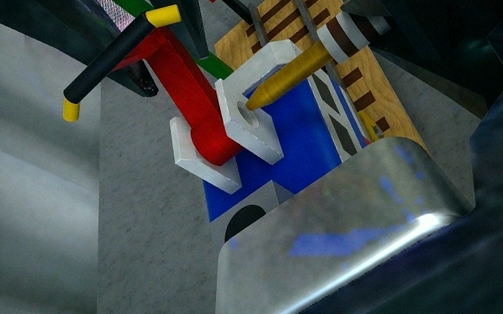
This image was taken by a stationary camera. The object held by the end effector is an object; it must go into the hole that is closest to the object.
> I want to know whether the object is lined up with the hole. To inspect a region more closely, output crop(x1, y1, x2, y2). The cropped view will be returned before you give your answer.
crop(210, 50, 320, 160)
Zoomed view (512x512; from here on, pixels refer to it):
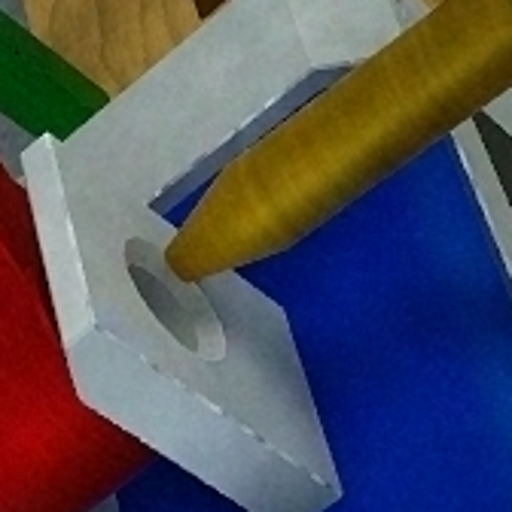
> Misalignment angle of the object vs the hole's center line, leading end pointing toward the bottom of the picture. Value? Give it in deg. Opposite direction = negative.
-1
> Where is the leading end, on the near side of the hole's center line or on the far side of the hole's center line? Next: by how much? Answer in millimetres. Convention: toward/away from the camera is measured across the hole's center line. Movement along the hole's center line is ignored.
Far side, 4.3 mm
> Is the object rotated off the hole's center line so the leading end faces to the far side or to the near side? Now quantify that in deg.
0°
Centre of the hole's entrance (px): [173, 299]
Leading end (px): [177, 266]
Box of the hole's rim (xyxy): [128, 245, 216, 354]
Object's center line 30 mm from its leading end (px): [489, 36]
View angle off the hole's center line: 70°
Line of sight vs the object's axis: 71°
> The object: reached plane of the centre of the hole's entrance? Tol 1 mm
Yes
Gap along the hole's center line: 0.4 mm
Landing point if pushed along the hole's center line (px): [173, 269]
